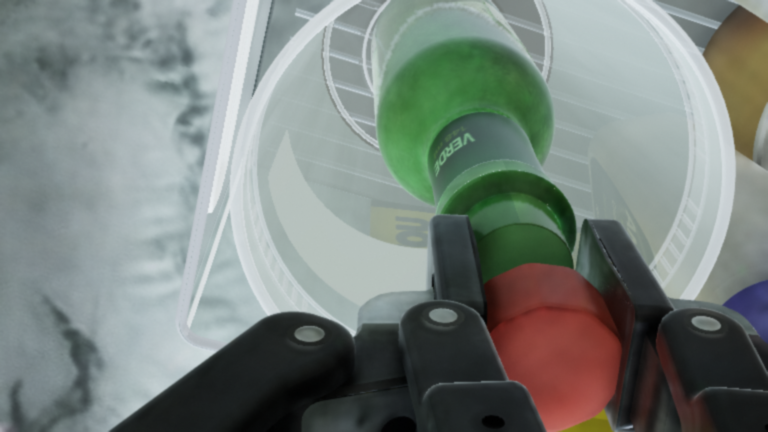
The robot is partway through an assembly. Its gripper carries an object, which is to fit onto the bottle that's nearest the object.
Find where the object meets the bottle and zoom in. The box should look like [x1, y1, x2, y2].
[380, 132, 680, 432]
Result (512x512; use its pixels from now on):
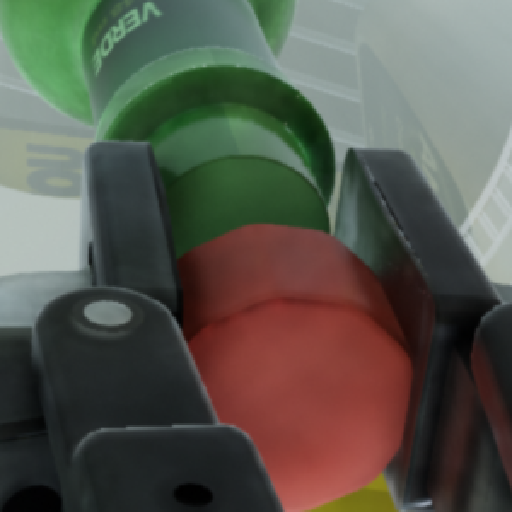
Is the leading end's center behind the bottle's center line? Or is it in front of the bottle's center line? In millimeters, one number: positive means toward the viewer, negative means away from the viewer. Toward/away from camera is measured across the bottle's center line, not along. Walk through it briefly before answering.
Leading end at [264, 328], bottle at [236, 242]
Gap along the axis ≈ 14.2 mm
Pushed straight on, it lands at [241, 258]
Its miss has a component of 16.9 px away from the viewer
Scale that way ≈ 8.16 px/mm
Offset = 16.9 / 8.16 = 2.1 mm
Final answer: -2.1
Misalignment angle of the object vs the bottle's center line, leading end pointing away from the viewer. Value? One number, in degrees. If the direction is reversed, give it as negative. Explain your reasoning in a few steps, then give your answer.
Leading end at [264, 328]
10 mm back along its center line: [282, 383]
If it were straight, that would be at [283, 385]
The difference has a component of 2.4 px toward the viewer
At about 9.0 px/mm, that's 2.4 / 9.0 = 0.3 mm
Its rear end leans asin(0.3 / 10) = 2° that way, so its leading end points away from the viewer
Final answer: 2
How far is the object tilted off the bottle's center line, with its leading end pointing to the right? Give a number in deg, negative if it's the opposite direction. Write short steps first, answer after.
Leading end at [264, 328]
10 mm back along its center line: [282, 383]
If it were straight, that would be at [283, 385]
The difference has a component of 0.6 px to the left
At about 10.88 px/mm, that's 0.6 / 10.88 = 0.1 mm
Its rear end leans asin(0.1 / 10) = 1° that way, so its leading end points to the right
Final answer: 1
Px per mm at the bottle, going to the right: 9.5
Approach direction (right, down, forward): [-0.02, -0.42, 0.91]
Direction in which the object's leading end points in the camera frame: [-0.01, -0.40, 0.92]
